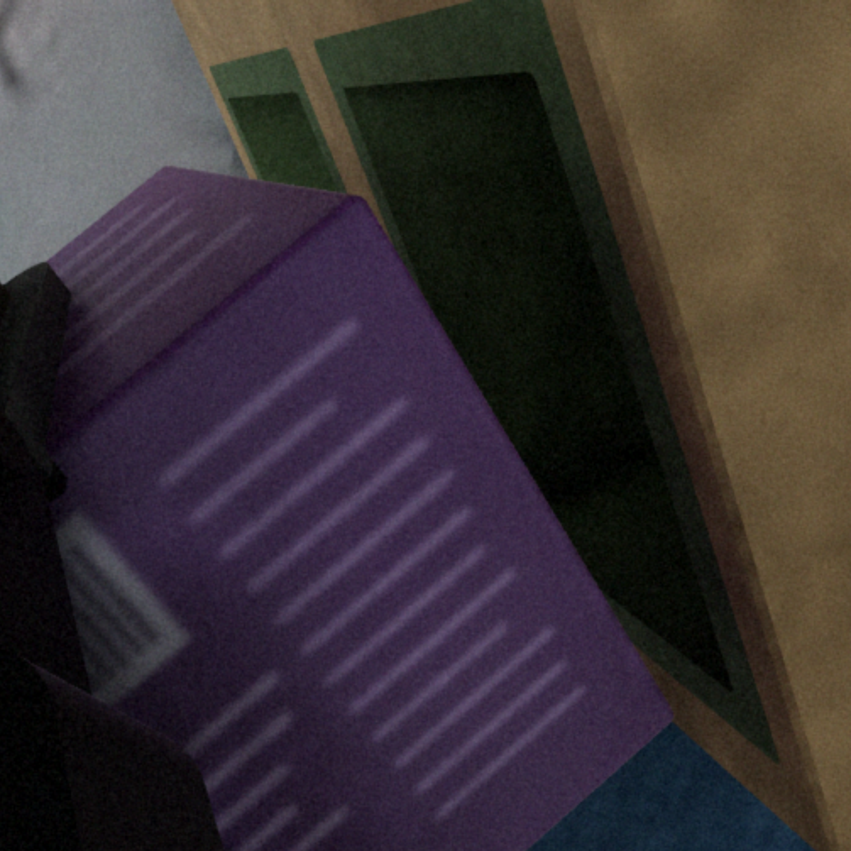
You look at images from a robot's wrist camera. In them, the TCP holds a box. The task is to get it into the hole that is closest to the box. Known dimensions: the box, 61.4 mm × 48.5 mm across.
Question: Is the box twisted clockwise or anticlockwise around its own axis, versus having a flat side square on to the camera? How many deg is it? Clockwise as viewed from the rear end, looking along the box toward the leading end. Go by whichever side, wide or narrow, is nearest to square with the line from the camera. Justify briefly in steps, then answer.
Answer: Across its leading end, its midline runs from (244, 171) to (533, 614)
Square to the camera, that would run from (215, 197) to (605, 650)
So it's rolled about 30° clockwise
Final answer: 30 degrees clockwise

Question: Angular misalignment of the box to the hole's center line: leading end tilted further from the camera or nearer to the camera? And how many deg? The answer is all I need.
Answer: 2 degrees further

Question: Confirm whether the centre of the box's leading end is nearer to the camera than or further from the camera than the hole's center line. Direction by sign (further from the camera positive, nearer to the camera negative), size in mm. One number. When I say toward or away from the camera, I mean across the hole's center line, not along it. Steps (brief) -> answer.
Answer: Leading end at (407, 420), hole at (519, 362)
Gap along the axis ≈ 14.5 mm
Pushed straight in, it lands at (531, 355)
Its miss has a component of 13.1 px nearer to the camera
Scale that way ≈ 3.09 px/mm
Offset = 13.1 / 3.09 = 4.2 mm
Final answer: -4.2

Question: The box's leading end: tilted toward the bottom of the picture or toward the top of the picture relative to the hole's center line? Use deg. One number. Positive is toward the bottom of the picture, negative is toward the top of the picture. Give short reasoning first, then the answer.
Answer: Leading end at (407, 420)
30 mm back along its center line: (183, 609)
If it were straight, that would be at (147, 555)
The difference has a component of 64.0 px toward the bottom of the picture
At about 9.86 px/mm, that's 64.0 / 9.86 = 6.5 mm
Its rear end leans asin(6.5 / 30) = 13° that way, so its leading end points toward the top of the picture
Final answer: -13

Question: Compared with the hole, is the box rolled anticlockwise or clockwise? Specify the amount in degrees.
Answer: 4 degrees clockwise

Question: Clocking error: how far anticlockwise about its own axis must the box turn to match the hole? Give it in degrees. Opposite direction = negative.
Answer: 4

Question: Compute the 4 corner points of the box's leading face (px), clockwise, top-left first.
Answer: (168, 160), (363, 188), (681, 719), (429, 540)

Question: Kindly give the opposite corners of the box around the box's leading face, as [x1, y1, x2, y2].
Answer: [168, 160, 681, 719]

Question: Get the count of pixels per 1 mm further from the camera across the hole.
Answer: 3.0

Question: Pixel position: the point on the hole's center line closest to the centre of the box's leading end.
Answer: (400, 424)

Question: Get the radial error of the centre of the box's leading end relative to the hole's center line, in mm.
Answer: 4.2
